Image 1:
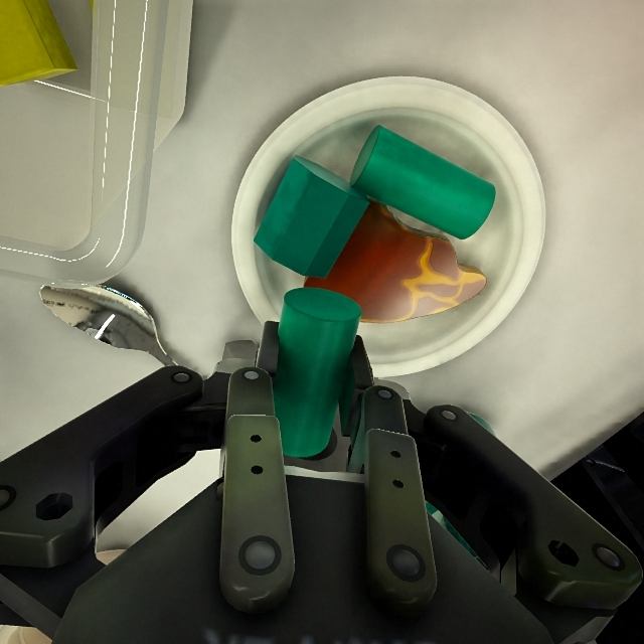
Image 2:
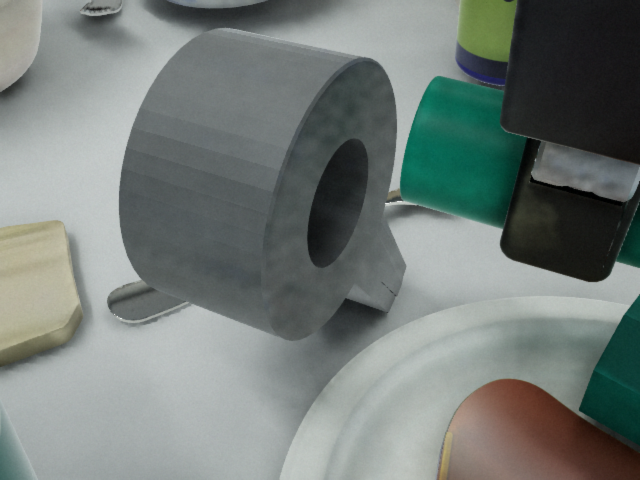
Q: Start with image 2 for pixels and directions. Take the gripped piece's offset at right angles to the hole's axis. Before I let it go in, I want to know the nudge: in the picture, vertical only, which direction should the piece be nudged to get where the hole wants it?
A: Down
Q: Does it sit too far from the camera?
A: No.
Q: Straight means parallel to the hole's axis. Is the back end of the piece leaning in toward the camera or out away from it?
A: away
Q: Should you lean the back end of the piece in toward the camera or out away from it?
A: toward
